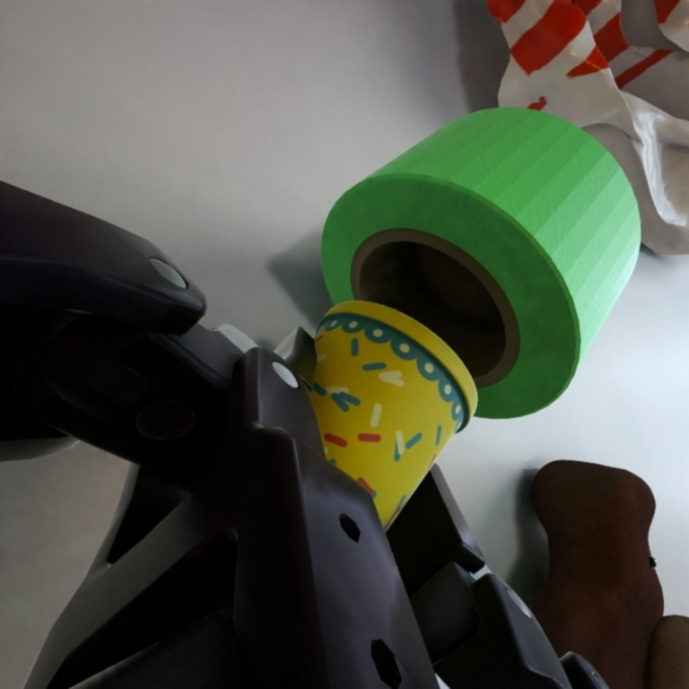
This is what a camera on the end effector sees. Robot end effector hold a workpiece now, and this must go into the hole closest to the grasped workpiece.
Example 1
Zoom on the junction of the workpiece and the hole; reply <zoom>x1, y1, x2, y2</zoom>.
<zoom>240, 170, 580, 510</zoom>
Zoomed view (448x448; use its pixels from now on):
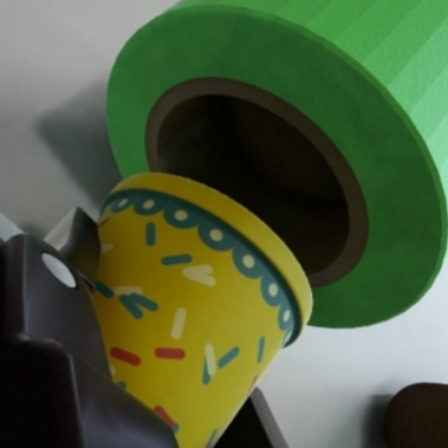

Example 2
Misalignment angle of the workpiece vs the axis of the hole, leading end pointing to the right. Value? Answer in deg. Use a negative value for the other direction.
-6

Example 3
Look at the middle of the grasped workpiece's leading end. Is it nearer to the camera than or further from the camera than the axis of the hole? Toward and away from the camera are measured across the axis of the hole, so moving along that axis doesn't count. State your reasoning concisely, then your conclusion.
Leading end at (203, 259), hole at (242, 193)
Gap along the axis ≈ 18.4 mm
Pushed straight in, it lands at (251, 207)
Its miss has a component of 4.9 px further from the camera
Scale that way ≈ 2.86 px/mm
Offset = 4.9 / 2.86 = 1.7 mm
Answer: Further

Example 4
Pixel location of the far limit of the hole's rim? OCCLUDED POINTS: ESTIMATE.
(202, 237)

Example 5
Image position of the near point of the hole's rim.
(299, 128)

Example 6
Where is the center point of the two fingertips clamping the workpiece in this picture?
(130, 334)

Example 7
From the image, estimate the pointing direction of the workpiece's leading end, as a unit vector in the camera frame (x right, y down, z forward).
[0.57, -0.68, 0.46]

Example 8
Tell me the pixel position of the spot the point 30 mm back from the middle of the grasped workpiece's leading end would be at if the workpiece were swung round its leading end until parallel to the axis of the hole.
(107, 364)

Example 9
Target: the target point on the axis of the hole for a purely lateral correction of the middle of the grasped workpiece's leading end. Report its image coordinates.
(193, 244)
